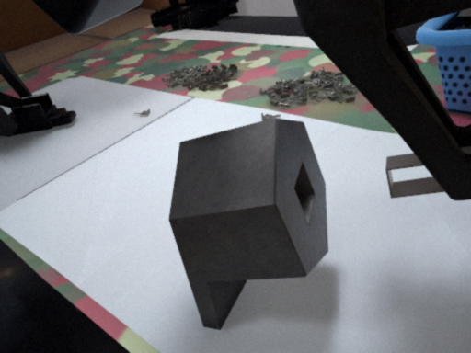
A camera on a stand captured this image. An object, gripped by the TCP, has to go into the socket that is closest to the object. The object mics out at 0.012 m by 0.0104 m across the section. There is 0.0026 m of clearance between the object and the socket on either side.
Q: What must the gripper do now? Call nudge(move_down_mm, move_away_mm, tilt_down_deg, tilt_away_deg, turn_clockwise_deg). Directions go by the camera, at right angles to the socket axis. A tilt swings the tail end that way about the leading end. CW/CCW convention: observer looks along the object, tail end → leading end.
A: nudge(0.6, -4.5, -1, -1, -13)
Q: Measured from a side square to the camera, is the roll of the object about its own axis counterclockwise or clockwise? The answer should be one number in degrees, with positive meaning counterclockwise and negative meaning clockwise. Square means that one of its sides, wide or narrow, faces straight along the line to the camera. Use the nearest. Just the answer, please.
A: 22
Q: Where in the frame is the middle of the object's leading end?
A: (388, 176)
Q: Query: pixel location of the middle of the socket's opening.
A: (305, 191)
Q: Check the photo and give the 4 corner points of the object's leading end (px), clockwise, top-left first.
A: (386, 156), (391, 184), (390, 198), (385, 169)
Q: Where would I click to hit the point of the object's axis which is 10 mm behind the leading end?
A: (420, 172)
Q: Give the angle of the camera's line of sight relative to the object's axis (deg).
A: 85 degrees
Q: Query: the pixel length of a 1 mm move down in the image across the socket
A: 2.8
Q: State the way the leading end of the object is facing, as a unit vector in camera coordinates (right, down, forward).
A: [-0.89, 0.14, 0.44]
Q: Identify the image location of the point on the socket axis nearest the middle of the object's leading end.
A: (387, 178)
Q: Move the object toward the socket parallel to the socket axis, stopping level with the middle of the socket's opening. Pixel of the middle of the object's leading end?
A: (308, 189)
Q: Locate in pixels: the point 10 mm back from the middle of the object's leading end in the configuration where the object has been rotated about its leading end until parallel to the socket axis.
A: (420, 171)
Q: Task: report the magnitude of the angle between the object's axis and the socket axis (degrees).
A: 2 degrees
